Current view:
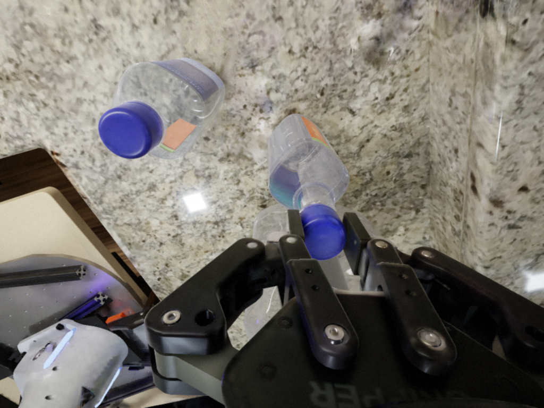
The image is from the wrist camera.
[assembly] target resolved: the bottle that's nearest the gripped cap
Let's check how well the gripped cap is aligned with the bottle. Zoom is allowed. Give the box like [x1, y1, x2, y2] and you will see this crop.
[280, 150, 380, 250]
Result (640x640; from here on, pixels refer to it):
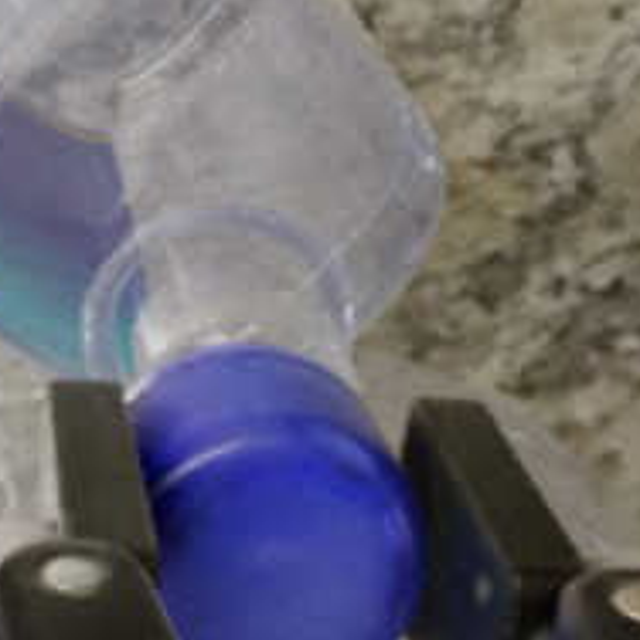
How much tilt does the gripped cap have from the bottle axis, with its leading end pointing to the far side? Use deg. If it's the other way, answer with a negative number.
12
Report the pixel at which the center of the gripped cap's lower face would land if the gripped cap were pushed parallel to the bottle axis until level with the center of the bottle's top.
(218, 419)
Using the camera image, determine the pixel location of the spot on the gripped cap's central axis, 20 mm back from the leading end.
(267, 560)
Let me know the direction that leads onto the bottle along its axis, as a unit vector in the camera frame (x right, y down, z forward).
[-0.02, -0.50, 0.86]
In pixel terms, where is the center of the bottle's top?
(245, 410)
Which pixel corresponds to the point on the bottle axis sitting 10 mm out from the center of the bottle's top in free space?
(261, 461)
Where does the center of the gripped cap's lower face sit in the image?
(235, 479)
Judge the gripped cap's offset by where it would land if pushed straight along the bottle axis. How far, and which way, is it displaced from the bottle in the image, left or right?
3.1 mm left
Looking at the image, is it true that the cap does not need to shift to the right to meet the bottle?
No
